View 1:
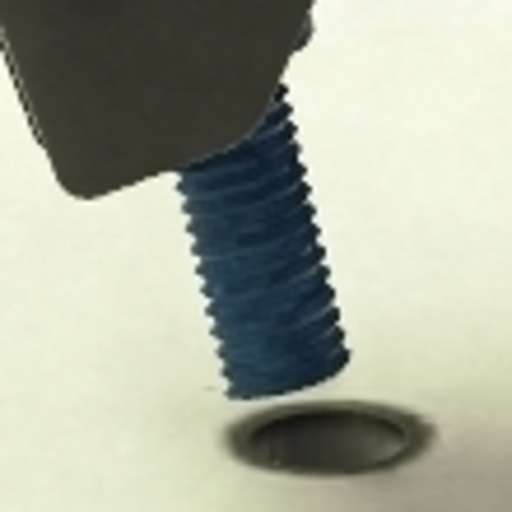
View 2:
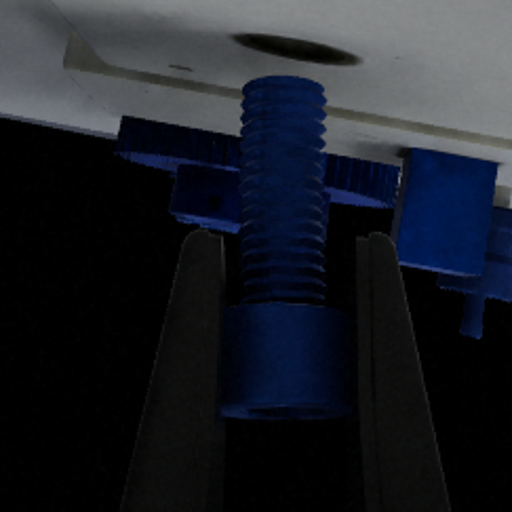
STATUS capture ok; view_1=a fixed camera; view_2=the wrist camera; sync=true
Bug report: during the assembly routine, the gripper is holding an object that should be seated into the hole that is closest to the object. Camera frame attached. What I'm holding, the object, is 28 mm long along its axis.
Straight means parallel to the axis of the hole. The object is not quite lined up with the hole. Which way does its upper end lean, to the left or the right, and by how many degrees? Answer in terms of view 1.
To the left, 12°
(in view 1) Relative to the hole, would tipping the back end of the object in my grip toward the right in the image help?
Yes
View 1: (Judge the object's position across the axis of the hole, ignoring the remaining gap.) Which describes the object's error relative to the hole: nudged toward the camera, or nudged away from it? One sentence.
It's nudged toward the camera.
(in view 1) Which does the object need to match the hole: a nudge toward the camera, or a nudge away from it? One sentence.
It needs a nudge away from the camera.
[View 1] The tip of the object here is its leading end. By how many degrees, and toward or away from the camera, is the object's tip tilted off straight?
9 degrees, toward the camera.
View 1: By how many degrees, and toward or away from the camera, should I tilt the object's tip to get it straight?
9 degrees, away from the camera.
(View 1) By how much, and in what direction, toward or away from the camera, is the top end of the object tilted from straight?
9° away from the camera
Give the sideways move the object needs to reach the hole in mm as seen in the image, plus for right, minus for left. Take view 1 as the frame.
+2.3 mm
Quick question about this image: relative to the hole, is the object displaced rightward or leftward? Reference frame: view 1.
It's displaced leftward.
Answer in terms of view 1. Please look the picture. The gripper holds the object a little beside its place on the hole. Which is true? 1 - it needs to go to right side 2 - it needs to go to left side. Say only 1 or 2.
1
